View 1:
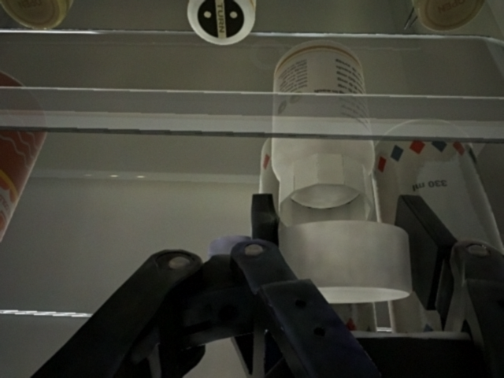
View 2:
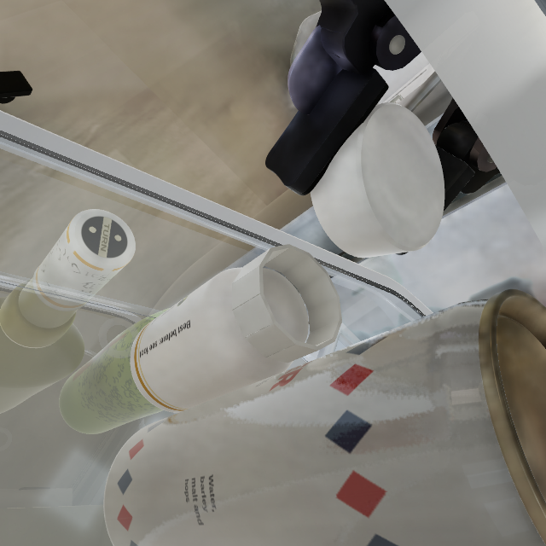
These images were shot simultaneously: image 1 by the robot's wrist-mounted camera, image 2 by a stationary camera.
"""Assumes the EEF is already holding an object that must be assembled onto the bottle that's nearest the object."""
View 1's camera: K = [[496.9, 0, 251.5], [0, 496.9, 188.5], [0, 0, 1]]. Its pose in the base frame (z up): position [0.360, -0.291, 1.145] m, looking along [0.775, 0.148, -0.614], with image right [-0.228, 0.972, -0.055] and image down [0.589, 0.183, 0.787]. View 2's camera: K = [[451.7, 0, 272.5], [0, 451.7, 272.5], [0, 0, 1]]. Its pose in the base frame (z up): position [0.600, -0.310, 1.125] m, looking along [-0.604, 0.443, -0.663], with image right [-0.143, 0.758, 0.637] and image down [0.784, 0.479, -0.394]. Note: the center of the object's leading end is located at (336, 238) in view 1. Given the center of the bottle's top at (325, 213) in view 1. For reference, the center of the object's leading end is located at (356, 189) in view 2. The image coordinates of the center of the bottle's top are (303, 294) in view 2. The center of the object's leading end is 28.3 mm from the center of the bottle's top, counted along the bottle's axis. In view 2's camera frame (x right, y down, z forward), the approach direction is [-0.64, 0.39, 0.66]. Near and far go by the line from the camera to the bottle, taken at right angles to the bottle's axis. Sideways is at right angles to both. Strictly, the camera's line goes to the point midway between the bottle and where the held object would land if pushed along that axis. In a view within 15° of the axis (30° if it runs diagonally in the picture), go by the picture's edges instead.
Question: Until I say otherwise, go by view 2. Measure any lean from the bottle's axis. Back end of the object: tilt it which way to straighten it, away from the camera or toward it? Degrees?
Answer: Away from the camera, 10.6°

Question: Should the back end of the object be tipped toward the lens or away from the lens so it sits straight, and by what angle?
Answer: Away from the lens, 10.6°

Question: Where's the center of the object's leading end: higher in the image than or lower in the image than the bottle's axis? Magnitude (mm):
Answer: higher, 20 mm

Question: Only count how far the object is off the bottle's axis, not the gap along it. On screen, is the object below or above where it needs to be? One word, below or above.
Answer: above

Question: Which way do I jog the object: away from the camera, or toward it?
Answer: toward
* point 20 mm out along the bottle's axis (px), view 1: (327, 256)
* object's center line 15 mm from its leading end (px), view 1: (339, 284)
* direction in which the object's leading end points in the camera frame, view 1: [0.01, -0.95, 0.32]
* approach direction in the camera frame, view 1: [0.05, -0.79, 0.61]
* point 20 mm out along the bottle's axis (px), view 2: (347, 271)
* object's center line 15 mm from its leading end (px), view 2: (396, 178)
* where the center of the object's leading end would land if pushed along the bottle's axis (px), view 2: (297, 229)
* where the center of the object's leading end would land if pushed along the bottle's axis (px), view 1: (333, 171)
